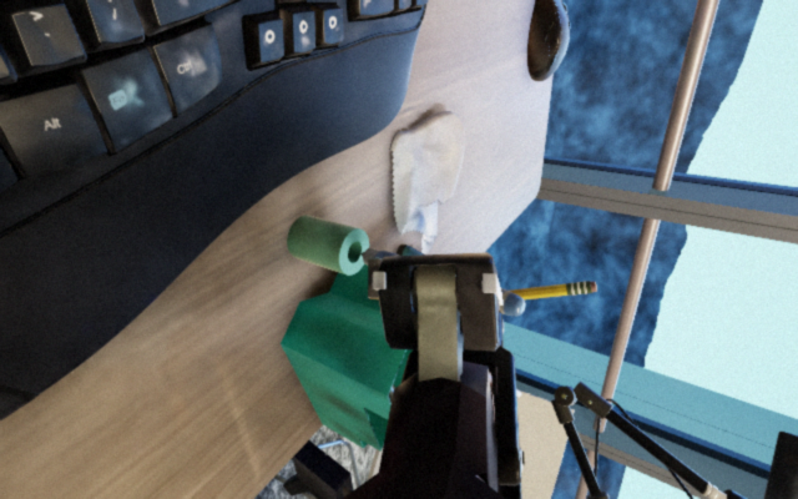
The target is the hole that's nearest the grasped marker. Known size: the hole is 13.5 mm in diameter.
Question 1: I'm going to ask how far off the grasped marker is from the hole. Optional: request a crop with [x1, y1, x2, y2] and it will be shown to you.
[290, 180, 420, 310]
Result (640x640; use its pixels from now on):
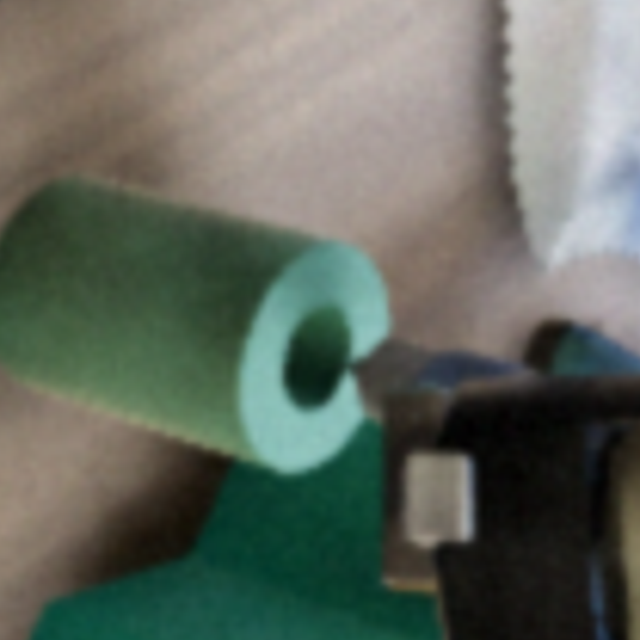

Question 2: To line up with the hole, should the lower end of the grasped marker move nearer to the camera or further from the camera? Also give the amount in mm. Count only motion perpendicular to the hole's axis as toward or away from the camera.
Further, 2 mm

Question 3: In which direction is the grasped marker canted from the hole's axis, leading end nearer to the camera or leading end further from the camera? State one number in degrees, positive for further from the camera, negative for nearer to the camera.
10.8

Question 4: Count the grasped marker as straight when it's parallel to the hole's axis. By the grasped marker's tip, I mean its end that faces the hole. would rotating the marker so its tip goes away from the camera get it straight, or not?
no
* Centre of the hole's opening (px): (317, 358)
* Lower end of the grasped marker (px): (353, 366)
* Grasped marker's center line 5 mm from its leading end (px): (381, 376)
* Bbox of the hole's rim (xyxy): [282, 304, 351, 411]
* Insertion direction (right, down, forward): [-0.83, -0.23, 0.50]
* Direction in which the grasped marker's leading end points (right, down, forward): [-0.72, -0.22, 0.66]
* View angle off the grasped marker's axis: 44.6 degrees
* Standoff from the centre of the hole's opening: 7 mm
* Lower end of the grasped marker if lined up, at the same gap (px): (360, 371)
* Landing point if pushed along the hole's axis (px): (311, 354)
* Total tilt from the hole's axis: 10.8 degrees
